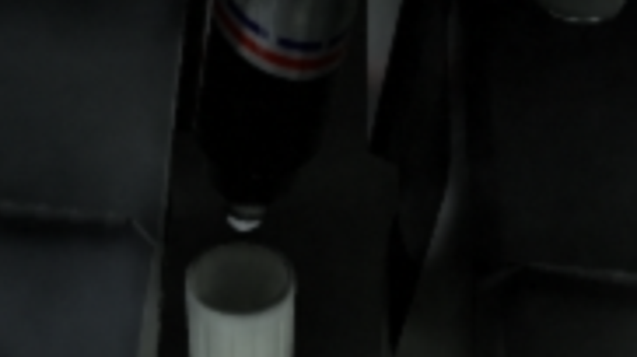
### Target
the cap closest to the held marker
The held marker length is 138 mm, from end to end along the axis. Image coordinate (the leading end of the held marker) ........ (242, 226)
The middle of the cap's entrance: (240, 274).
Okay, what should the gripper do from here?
Tilt the held marker's rear end 5 degrees to the left and 15 degrees further from the camera, pivoting on its leading end. Then guide it straight in.

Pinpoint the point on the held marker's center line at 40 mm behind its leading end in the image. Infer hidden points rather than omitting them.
(276, 2)

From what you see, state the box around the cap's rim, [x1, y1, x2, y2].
[193, 243, 286, 308]

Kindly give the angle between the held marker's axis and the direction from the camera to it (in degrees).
33 degrees

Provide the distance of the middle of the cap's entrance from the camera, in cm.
17.1 cm

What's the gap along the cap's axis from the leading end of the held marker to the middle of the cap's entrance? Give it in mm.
8.2 mm

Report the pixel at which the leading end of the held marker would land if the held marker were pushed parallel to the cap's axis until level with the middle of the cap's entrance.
(243, 274)
